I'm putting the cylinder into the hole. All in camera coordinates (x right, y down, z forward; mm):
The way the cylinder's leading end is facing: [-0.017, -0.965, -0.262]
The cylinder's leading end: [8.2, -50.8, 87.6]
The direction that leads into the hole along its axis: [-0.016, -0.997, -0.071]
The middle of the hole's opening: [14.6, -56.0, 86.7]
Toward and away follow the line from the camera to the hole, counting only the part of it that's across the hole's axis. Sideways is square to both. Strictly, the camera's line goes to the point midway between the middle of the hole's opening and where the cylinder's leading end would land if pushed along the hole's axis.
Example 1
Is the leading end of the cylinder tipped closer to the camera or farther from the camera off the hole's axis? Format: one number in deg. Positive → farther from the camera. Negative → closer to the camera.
-11
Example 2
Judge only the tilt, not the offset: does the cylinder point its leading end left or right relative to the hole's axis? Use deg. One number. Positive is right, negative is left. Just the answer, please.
1
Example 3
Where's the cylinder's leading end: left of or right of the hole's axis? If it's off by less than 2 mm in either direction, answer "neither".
Left
